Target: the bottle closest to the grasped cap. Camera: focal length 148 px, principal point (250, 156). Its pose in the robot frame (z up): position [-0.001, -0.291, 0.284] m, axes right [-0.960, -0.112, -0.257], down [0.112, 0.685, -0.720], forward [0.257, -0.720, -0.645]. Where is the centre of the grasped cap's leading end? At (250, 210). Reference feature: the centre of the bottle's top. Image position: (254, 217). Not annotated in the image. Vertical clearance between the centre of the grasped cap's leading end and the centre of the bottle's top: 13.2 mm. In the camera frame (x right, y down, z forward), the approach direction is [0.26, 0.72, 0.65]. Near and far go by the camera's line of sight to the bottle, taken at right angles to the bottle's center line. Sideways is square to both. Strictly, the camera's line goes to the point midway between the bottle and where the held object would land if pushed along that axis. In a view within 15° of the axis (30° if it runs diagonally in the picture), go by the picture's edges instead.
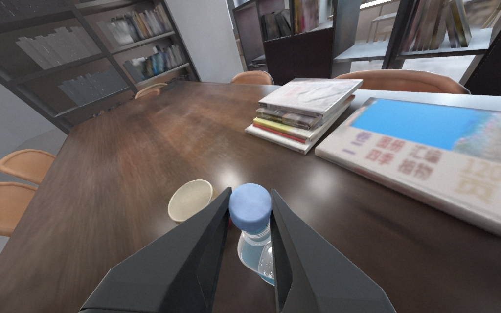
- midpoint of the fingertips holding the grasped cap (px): (251, 194)
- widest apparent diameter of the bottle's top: 33 px
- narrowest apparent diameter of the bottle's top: 30 px
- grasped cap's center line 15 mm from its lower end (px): (250, 201)
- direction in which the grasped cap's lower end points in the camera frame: [-0.01, 0.71, 0.70]
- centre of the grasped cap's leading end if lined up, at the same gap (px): (250, 210)
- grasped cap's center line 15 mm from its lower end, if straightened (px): (244, 200)
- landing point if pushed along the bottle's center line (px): (254, 218)
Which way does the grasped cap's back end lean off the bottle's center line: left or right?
right
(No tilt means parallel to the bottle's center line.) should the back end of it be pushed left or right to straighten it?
left
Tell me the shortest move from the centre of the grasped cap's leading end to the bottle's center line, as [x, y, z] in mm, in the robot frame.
[0.1, -0.6, 0.0]
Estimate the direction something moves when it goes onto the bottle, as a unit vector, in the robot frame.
[0.00, 0.00, -1.00]
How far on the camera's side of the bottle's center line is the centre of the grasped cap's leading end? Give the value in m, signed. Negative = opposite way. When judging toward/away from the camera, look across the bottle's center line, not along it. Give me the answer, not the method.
+0.001
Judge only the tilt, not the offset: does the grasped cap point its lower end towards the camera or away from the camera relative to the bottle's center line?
away
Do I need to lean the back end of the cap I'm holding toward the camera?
No.
